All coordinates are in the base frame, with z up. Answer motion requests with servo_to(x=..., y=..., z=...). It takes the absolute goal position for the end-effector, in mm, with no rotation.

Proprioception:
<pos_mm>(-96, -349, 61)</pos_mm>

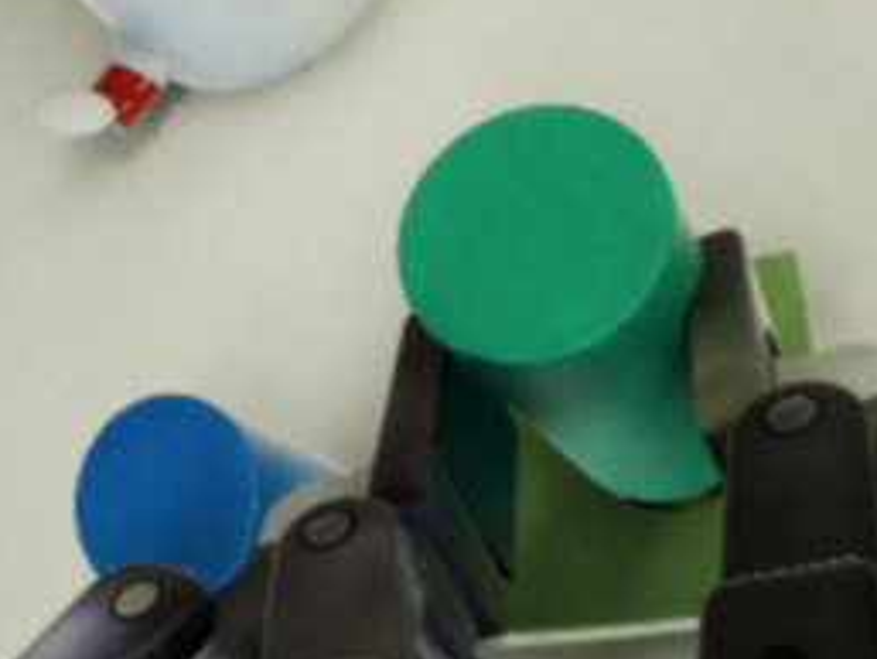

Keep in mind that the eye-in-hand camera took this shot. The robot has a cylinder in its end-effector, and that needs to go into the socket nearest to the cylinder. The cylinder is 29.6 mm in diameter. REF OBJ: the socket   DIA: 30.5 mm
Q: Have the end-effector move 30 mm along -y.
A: servo_to(x=-96, y=-379, z=61)
